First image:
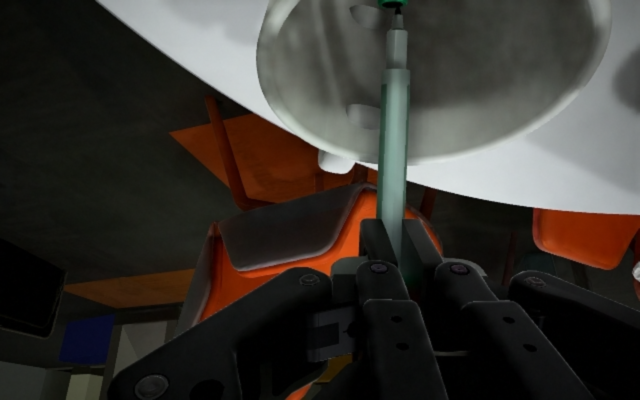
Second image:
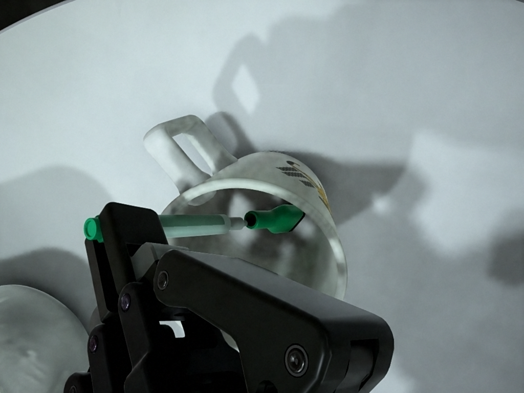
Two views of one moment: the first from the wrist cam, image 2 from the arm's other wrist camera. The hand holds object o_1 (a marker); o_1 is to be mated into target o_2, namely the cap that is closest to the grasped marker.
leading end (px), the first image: x=398, y=6
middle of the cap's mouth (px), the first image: x=392, y=4
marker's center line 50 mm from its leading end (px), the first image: x=392, y=154
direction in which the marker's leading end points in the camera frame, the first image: [0.02, -0.99, -0.10]
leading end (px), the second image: x=248, y=223
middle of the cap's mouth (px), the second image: x=250, y=220
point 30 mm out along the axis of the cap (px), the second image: x=214, y=221
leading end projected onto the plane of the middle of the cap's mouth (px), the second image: x=249, y=223
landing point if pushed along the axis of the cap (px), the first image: x=398, y=4

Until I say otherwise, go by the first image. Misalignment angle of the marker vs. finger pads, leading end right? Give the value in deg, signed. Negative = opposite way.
0

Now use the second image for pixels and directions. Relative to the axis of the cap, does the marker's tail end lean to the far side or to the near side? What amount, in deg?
0°
